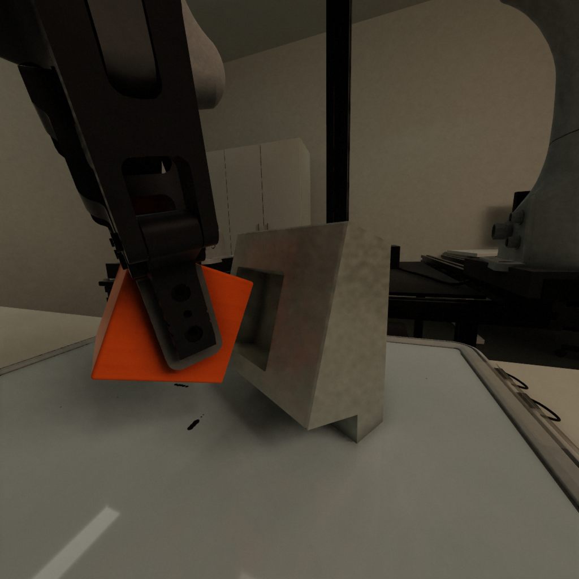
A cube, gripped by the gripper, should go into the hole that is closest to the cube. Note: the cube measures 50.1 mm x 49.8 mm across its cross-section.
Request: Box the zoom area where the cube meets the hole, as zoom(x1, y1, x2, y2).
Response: zoom(40, 180, 290, 430)
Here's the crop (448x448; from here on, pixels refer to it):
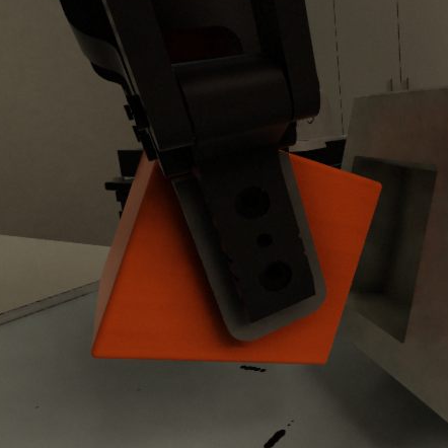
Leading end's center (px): (322, 250)
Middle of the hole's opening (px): (375, 237)
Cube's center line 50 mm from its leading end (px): (129, 212)
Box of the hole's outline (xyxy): [328, 155, 438, 344]
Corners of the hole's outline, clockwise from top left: (354, 155), (438, 165), (403, 344), (328, 291)
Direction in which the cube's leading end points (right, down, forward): [0.75, 0.26, 0.61]
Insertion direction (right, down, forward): [0.76, 0.14, 0.64]
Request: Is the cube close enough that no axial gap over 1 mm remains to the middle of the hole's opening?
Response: No
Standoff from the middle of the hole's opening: 15.1 mm
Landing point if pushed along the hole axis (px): (365, 253)
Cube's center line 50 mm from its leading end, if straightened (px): (123, 237)
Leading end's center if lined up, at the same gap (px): (332, 232)
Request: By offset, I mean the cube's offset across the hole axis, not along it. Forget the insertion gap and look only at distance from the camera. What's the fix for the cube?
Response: Move it toward the camera.
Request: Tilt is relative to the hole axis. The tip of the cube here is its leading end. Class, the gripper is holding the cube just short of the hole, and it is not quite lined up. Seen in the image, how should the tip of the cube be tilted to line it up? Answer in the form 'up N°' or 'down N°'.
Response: up 7°
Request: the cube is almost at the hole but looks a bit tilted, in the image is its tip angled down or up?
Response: its tip is angled down.
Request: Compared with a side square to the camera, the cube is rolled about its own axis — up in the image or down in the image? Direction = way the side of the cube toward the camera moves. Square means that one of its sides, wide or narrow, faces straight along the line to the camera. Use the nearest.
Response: Down
